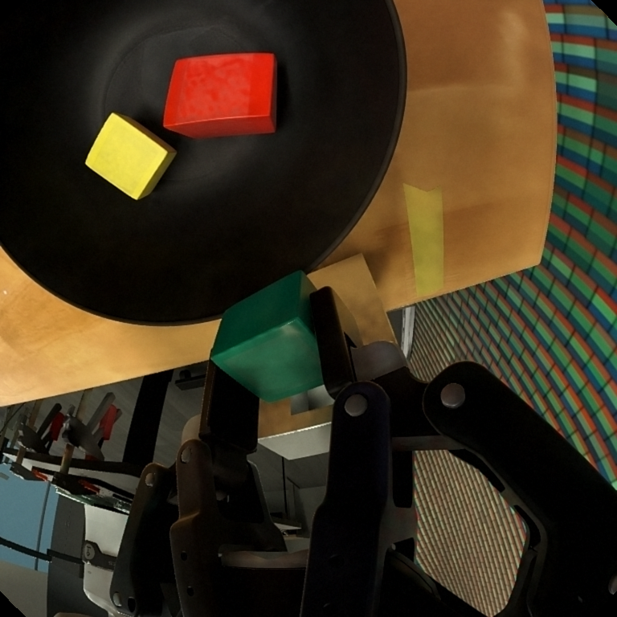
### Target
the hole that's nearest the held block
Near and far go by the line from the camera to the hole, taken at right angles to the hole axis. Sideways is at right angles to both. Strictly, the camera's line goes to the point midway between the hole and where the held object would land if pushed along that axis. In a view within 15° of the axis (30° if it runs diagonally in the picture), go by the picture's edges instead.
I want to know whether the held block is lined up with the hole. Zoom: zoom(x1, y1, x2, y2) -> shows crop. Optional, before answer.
zoom(230, 280, 440, 490)
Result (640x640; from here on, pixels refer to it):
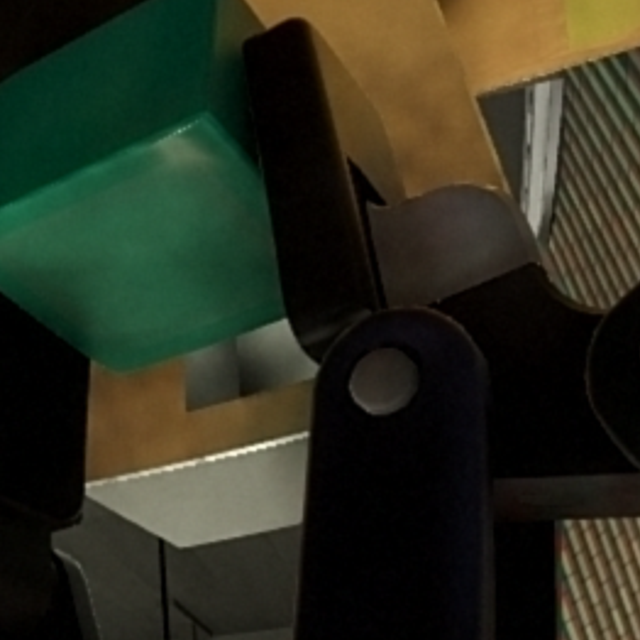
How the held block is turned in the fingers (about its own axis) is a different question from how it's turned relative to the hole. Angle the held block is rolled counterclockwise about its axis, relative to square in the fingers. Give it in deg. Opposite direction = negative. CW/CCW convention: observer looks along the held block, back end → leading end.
-1
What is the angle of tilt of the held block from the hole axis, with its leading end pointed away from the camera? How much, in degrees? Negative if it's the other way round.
-6
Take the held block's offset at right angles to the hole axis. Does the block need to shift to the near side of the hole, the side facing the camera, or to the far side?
far
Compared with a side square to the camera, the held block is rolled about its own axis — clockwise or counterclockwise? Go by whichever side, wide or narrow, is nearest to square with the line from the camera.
Clockwise
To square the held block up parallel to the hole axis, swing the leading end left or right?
Left
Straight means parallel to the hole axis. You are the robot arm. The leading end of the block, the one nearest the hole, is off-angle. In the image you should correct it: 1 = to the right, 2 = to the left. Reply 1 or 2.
2
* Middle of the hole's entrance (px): (296, 304)
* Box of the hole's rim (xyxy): [179, 196, 436, 412]
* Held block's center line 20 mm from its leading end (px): (150, 172)
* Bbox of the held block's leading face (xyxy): [121, 150, 379, 383]
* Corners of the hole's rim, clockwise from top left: (179, 271), (400, 196), (436, 340), (185, 412)
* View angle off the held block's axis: 47°
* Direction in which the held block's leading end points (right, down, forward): [0.50, 0.66, 0.56]
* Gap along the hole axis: 17.1 mm
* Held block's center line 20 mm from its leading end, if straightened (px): (165, 174)
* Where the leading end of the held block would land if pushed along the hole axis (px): (288, 327)
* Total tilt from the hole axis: 7°
